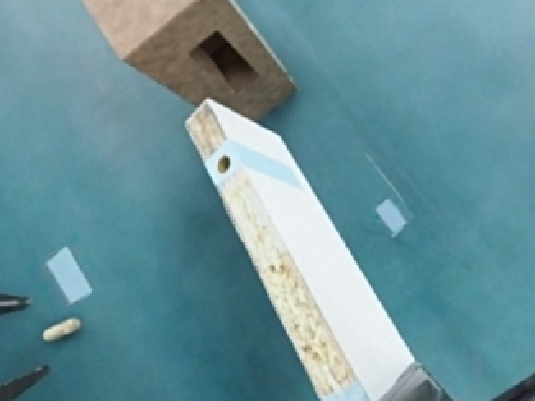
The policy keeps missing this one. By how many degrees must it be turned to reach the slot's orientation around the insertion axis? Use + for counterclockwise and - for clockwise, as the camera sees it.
-12°

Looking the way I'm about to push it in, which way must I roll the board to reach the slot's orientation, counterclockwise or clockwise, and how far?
Clockwise, 12°.

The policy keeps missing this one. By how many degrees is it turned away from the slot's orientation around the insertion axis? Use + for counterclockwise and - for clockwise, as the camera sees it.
12°

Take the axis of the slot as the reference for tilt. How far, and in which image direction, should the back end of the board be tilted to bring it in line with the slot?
3° to the right

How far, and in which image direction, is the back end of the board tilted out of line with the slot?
3° to the left

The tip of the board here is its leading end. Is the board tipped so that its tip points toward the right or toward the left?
Its tip points toward the right.

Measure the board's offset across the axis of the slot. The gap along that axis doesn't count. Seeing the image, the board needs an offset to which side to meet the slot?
The right

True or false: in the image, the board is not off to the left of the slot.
False

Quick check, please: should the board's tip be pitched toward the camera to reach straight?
Yes

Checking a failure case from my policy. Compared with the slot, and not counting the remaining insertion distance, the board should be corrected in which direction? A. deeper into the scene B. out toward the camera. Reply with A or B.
B

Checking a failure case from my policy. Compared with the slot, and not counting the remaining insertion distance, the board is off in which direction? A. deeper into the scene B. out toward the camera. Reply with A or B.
A

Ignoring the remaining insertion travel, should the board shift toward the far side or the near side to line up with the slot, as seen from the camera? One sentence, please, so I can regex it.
It should shift toward the near side.
